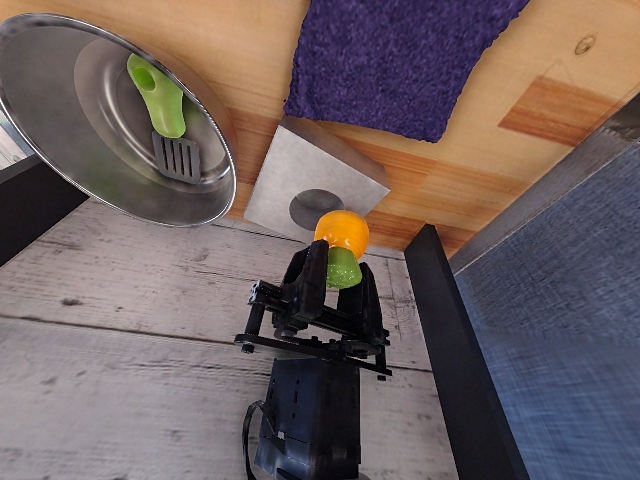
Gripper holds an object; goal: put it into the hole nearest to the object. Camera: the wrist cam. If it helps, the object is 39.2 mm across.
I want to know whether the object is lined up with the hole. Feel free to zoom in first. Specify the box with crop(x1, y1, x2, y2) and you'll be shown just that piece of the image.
crop(250, 120, 450, 320)
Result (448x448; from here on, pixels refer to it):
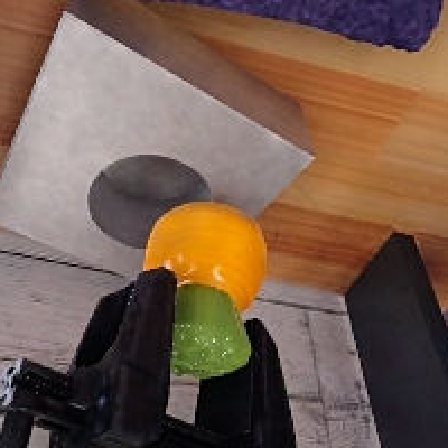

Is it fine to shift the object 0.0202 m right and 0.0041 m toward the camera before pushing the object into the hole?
Not yet. That move goes the wrong way. Swing the object's rear end 4.2° right and 5.3° toward the camera, pivoting on its leading end. Shift the object 0.0202 m left and 0.0041 m toward the camera. Then push it straight in.

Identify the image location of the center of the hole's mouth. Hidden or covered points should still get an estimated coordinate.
[149, 206]

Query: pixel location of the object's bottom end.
[206, 236]

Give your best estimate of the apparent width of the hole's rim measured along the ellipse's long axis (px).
125 px

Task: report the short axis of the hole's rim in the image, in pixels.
94 px

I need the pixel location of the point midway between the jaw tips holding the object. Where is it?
[190, 306]

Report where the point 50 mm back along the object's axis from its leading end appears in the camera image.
[194, 370]

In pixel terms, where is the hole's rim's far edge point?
[150, 250]

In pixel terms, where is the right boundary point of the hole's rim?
[213, 208]

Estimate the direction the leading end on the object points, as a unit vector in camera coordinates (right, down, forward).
[0.13, -0.80, 0.59]

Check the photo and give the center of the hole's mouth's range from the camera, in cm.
17.0 cm

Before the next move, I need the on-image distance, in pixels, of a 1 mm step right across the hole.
2.8

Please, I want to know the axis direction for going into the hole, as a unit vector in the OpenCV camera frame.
[0.06, -0.74, 0.67]

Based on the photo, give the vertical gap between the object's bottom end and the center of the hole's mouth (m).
0.0095 m

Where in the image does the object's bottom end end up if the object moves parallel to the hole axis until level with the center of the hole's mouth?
[206, 217]
